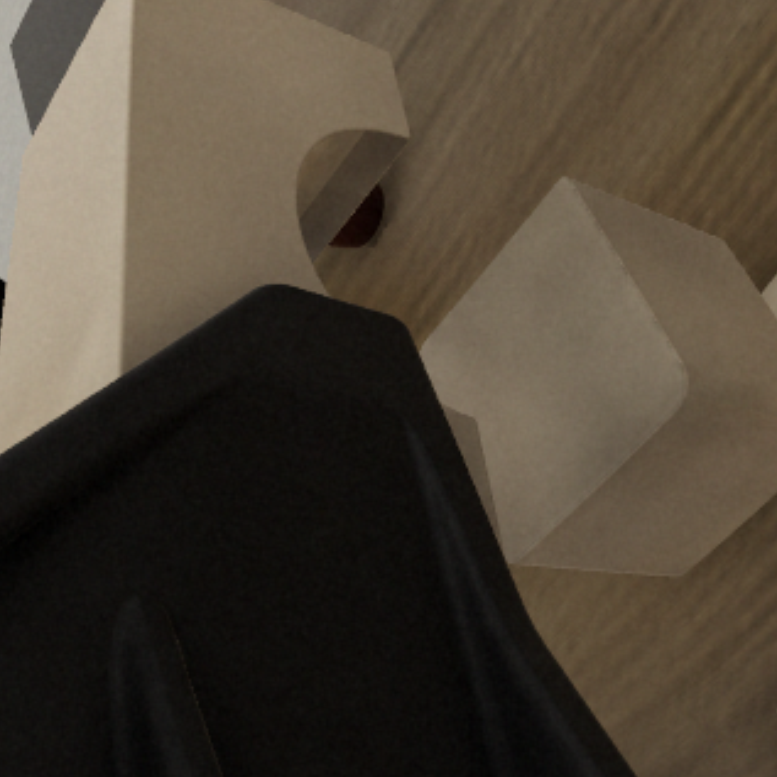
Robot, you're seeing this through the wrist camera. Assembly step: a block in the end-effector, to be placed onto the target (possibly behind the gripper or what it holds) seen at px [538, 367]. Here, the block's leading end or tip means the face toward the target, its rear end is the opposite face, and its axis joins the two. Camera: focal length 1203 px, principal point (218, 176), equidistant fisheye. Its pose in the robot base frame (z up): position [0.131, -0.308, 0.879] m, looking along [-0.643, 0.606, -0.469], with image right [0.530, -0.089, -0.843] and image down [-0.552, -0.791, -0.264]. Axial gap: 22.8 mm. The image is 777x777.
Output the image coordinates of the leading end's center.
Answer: (353, 370)

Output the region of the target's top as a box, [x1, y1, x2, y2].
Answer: [411, 170, 698, 569]

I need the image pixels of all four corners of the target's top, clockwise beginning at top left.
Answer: (563, 170), (698, 389), (505, 569), (411, 348)

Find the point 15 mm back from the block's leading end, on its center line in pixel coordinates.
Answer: (205, 324)

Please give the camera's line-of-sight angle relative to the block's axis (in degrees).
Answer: 62

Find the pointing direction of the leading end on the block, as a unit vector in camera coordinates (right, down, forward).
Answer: [0.89, 0.32, 0.33]

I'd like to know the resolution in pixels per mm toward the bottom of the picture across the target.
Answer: 9.8

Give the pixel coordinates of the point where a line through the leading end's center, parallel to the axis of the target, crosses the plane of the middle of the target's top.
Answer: (527, 407)

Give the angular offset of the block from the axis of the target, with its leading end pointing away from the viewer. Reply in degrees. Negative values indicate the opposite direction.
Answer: -9

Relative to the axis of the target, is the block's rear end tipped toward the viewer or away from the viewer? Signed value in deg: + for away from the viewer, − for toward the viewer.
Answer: 9

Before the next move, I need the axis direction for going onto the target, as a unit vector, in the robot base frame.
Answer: [0.00, 0.00, -1.00]

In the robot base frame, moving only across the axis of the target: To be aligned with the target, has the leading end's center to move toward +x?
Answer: Yes

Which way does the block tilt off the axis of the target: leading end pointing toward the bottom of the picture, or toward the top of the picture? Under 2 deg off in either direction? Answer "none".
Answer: Down

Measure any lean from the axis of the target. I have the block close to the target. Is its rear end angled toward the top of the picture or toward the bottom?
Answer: Top

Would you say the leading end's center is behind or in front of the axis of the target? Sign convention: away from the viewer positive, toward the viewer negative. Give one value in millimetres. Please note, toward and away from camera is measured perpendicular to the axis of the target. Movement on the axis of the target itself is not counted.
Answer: 0.1

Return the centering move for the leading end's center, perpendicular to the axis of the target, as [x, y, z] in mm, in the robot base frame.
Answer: [2.6, 3.4, 0.0]

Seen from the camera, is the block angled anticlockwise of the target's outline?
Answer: No

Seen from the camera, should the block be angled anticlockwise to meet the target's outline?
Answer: Yes
